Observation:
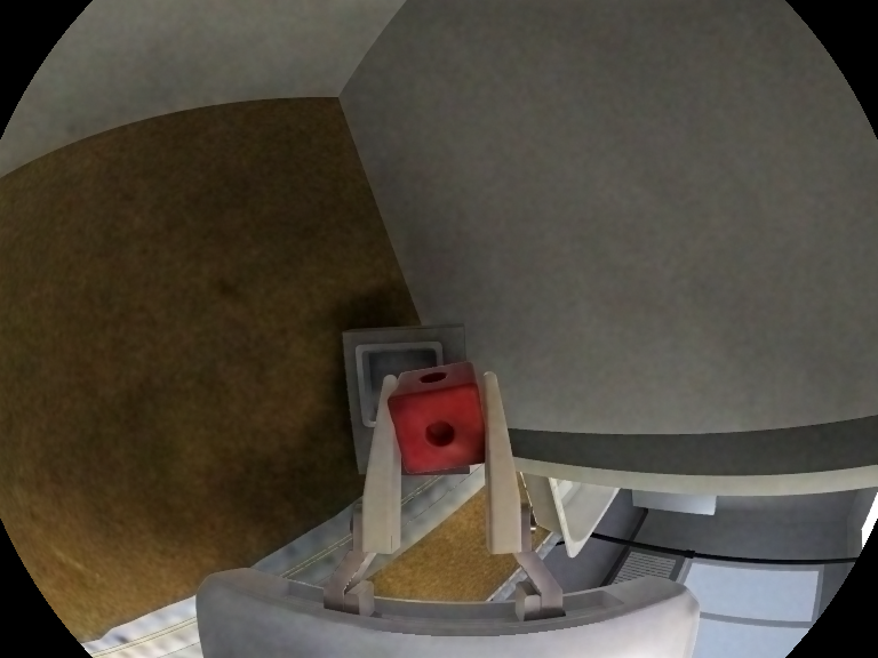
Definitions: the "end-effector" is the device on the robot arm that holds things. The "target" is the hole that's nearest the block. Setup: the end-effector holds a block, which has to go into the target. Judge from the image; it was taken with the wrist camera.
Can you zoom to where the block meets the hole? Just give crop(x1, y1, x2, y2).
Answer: crop(320, 240, 560, 480)
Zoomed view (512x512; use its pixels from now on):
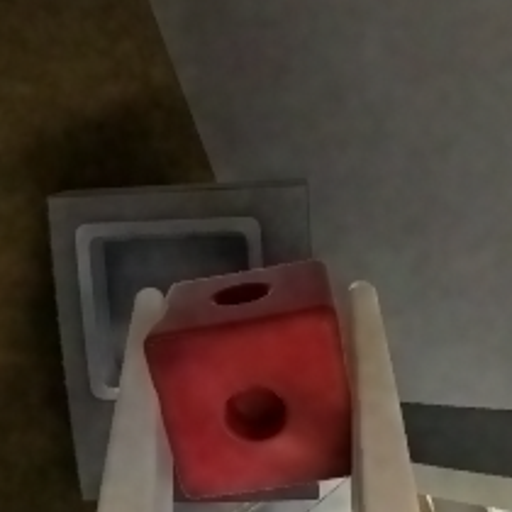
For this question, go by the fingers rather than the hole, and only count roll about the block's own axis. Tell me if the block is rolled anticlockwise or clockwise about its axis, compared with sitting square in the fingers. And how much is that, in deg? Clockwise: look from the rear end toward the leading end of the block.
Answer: anticlockwise, 8.4°
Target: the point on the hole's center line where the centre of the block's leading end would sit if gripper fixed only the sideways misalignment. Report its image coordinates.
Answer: (161,328)
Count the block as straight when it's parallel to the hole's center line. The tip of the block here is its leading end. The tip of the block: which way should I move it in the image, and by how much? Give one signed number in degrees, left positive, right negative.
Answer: -1.7°
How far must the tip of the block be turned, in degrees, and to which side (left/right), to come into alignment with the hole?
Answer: 1.7 degrees, right
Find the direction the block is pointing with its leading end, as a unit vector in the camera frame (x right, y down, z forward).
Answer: [0.04, -0.17, 0.98]
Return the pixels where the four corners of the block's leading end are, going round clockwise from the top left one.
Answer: (169,282), (324,255), (348,395), (202,419)
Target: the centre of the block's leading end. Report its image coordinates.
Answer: (261,341)
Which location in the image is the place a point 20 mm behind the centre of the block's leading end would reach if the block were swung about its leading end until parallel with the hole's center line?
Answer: (257,371)
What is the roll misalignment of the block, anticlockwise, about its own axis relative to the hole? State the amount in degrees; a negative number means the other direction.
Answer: 7.9
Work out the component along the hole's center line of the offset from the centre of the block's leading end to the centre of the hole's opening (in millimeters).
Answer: 15 mm
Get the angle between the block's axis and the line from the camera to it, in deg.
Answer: 22.3°
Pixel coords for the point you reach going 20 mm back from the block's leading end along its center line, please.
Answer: (258,380)
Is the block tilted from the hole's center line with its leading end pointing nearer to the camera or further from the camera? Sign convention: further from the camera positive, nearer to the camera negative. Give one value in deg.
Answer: -5.0
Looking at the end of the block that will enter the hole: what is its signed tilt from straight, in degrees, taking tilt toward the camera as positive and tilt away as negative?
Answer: 5.0°
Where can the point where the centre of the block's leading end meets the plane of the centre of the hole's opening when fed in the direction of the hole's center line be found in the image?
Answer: (262,324)
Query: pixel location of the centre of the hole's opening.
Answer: (171,312)
